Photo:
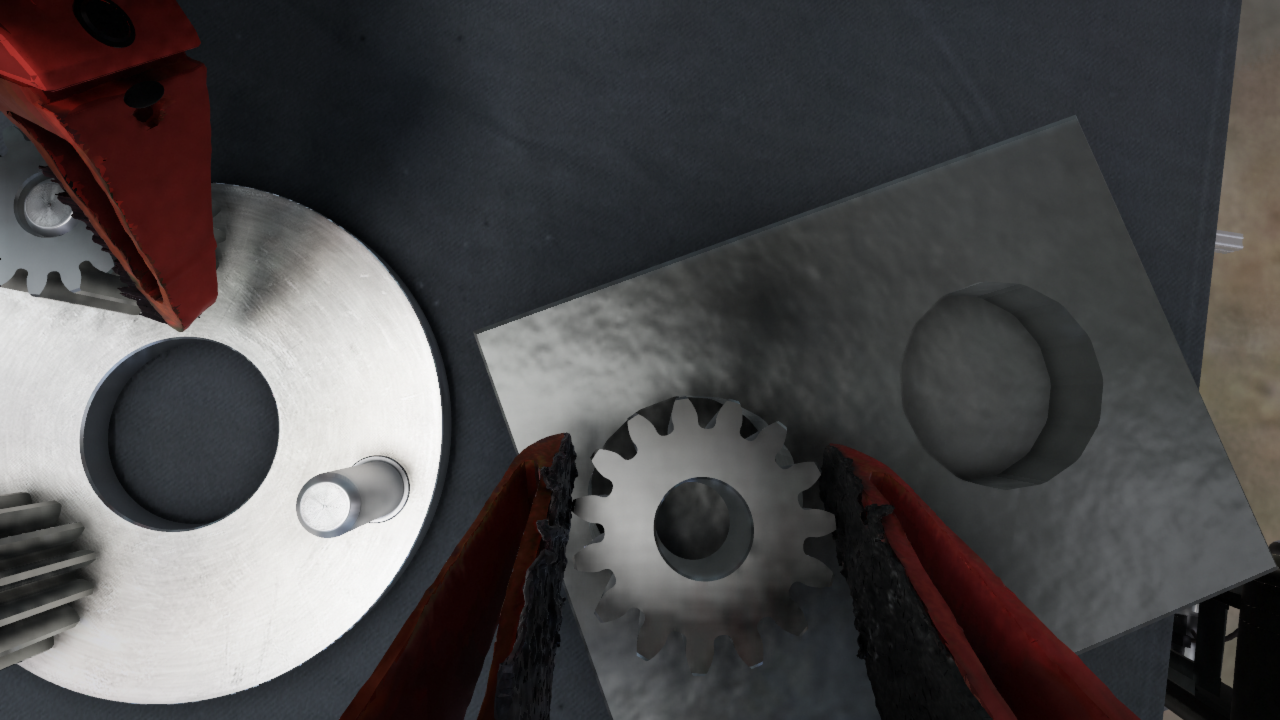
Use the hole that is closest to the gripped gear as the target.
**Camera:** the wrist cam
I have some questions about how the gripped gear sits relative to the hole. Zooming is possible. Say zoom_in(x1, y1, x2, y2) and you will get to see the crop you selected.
zoom_in(470, 260, 930, 720)
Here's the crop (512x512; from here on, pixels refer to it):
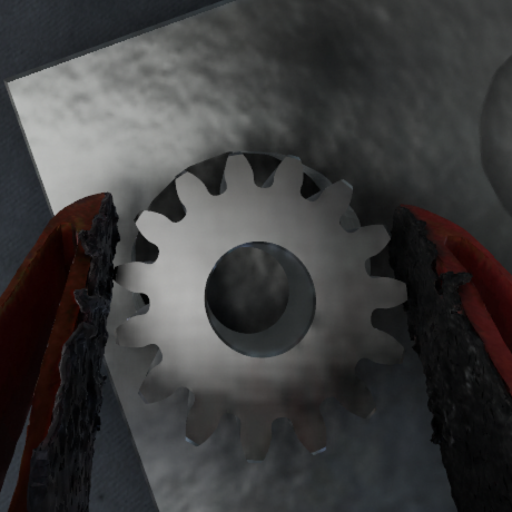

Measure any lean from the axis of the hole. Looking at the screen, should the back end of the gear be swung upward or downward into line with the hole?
downward

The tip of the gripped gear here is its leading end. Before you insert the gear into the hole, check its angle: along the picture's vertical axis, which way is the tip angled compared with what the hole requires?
Down

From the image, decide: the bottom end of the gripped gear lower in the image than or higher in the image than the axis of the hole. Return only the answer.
lower

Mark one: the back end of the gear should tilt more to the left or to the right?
right

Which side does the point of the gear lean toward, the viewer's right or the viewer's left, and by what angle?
The viewer's right, 3°

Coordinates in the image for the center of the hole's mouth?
[251, 271]

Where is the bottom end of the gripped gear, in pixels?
[247, 289]

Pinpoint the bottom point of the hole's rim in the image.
[252, 396]

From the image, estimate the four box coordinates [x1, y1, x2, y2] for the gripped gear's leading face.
[132, 174, 363, 415]

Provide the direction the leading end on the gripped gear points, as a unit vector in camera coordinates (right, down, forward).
[0.02, 0.23, 0.97]

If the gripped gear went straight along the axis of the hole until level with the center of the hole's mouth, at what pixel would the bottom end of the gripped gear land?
[242, 281]
